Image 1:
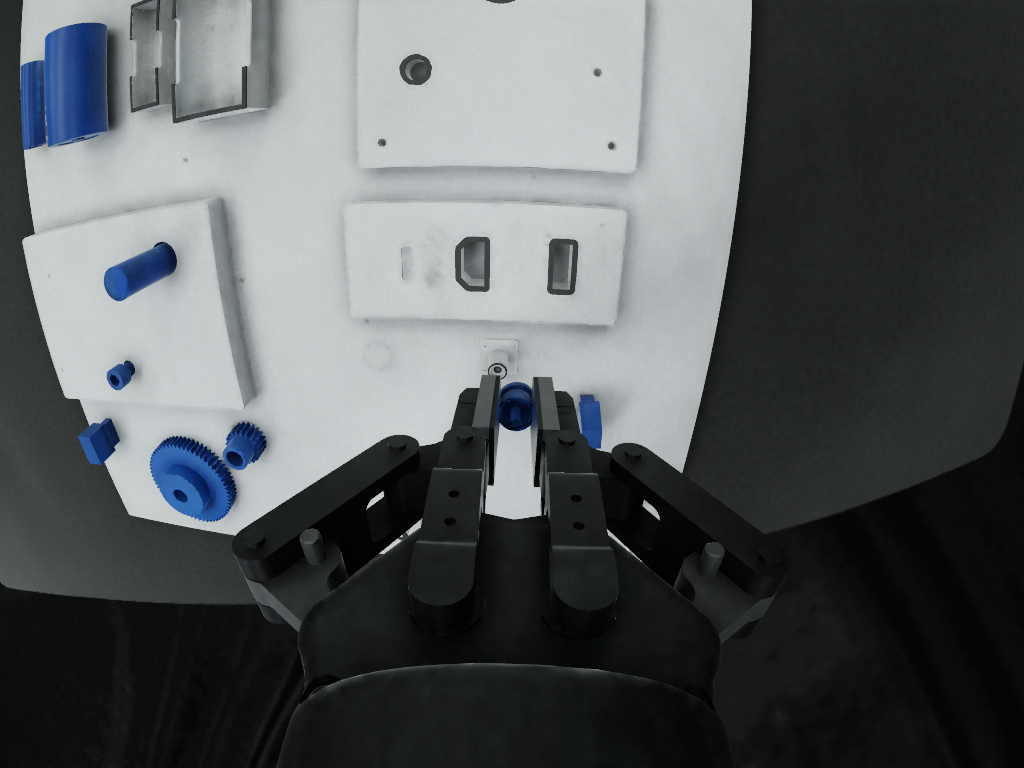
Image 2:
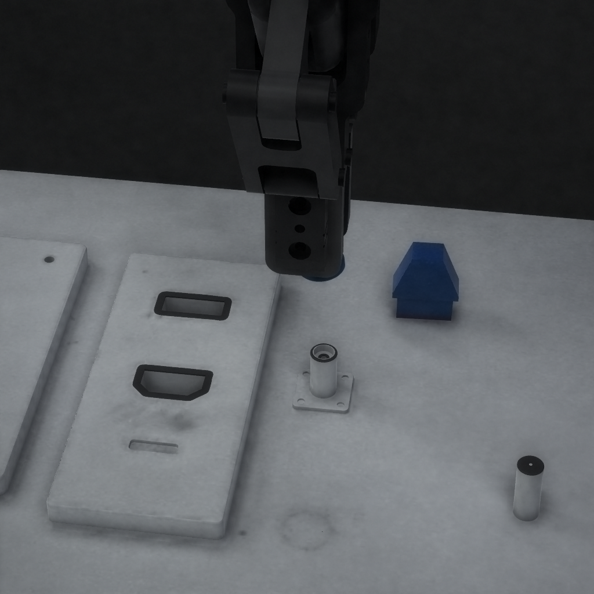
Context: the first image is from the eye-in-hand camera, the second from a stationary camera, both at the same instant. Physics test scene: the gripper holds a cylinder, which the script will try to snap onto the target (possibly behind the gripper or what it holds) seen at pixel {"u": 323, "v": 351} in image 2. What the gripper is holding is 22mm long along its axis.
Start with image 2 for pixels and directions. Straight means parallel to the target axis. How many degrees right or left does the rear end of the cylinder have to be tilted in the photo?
8° right.

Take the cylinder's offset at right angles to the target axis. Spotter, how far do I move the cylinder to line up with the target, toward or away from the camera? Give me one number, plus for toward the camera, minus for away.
+8 mm

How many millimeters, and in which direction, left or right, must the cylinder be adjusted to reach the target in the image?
1 mm, right

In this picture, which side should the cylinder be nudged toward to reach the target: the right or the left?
It should be nudged toward the right.
